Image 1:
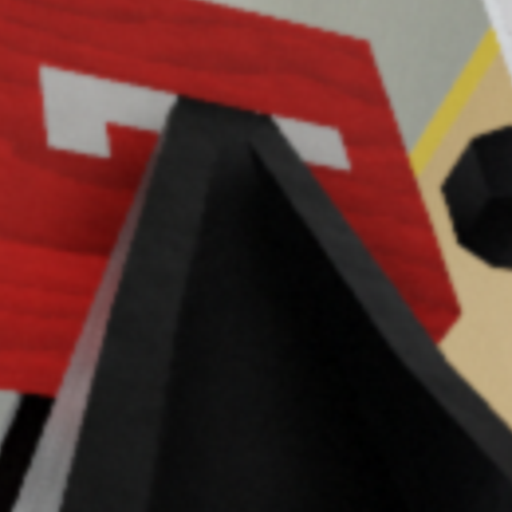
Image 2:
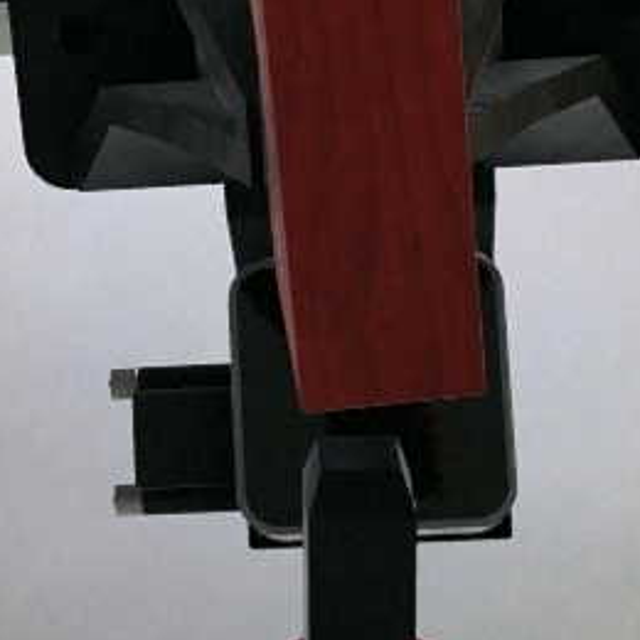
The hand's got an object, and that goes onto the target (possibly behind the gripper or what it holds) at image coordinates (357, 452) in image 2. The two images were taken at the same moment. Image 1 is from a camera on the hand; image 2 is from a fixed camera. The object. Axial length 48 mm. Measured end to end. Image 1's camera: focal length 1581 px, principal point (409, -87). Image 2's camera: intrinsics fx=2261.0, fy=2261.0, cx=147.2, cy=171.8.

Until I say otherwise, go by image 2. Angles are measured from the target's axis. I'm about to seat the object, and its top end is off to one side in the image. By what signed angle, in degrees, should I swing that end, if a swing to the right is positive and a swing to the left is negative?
5°

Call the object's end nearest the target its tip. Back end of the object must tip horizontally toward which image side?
Right

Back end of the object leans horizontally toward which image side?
Left

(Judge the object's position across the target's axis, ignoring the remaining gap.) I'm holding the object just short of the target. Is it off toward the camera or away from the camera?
It's off away from the camera.

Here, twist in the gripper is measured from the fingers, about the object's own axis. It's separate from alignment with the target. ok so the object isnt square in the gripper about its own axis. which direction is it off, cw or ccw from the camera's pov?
ccw

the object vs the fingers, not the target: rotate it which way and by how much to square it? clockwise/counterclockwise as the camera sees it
clockwise, 5°

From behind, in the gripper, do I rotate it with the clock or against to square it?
with

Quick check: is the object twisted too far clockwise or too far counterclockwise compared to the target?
counterclockwise

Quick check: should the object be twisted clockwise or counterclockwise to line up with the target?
clockwise

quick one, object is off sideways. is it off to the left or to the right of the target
to the right

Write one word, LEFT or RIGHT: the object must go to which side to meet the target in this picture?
LEFT

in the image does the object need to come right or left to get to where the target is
left
